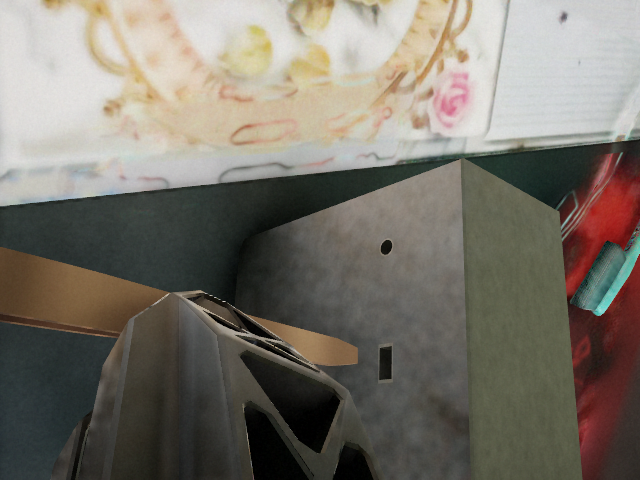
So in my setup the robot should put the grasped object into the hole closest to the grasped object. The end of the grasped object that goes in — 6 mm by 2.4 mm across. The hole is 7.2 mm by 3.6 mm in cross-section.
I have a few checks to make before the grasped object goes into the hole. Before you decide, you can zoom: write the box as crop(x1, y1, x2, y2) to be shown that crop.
crop(270, 270, 440, 440)
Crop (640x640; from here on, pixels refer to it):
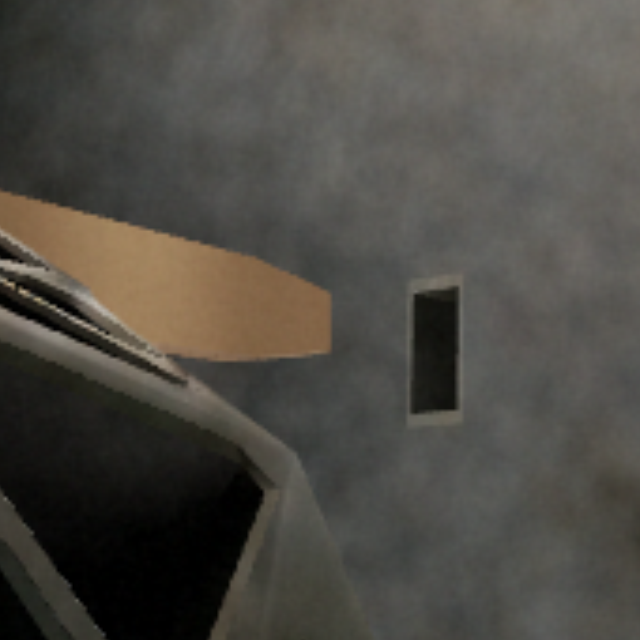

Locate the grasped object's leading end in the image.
(314, 324)

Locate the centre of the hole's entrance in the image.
(434, 350)

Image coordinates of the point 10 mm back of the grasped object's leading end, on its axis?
(177, 297)

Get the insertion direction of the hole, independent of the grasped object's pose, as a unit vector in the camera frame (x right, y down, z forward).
[0.73, 0.26, 0.63]

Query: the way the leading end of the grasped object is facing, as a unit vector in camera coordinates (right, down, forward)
[0.75, 0.25, 0.62]

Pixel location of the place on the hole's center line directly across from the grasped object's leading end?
(278, 318)

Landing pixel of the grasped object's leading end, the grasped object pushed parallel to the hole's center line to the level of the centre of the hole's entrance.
(470, 356)

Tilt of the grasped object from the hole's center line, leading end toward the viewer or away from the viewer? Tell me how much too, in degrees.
Toward, 0.9°

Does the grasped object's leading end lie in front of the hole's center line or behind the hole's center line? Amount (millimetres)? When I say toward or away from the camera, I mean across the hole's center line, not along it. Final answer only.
In front, 3 mm

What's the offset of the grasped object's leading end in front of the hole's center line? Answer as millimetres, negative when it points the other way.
3

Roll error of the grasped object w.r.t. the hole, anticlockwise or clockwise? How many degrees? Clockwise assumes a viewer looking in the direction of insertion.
Anticlockwise, 1.7°

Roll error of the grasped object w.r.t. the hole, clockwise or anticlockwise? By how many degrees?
Anticlockwise, 1.7°

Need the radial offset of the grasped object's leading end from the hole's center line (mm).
3 mm
